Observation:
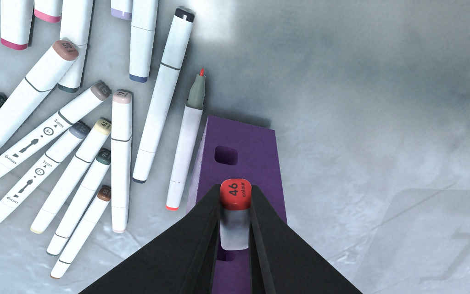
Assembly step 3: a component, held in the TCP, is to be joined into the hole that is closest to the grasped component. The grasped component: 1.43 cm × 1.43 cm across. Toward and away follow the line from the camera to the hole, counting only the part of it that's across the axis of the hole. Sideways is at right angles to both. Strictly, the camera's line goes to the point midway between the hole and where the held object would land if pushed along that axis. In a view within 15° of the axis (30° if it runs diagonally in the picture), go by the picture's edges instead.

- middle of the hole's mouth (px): (221, 244)
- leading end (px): (234, 236)
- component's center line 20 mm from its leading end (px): (235, 213)
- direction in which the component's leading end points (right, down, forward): [-0.02, 0.73, 0.68]
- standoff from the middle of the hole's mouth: 10.4 mm
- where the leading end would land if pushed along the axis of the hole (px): (229, 245)
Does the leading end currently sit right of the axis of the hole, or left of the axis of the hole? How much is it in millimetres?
3.9 mm right
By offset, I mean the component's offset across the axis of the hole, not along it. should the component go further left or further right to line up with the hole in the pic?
further left
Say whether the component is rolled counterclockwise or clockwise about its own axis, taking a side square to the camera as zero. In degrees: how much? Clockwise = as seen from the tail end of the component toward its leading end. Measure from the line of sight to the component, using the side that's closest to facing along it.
5° counterclockwise
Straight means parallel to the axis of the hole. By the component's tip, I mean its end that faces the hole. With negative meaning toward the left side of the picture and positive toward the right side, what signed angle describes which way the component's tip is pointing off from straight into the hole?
+14°
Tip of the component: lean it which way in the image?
Left
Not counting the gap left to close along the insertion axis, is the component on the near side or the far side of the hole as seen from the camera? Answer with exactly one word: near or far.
far
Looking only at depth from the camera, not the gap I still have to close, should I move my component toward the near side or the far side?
Toward the near side.
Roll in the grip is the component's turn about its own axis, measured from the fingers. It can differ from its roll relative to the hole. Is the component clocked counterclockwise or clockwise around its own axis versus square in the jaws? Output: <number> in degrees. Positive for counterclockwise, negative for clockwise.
6
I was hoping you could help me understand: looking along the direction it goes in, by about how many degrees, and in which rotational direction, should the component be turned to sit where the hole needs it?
5° clockwise
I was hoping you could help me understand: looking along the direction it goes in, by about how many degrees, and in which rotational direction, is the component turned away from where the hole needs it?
5° counterclockwise
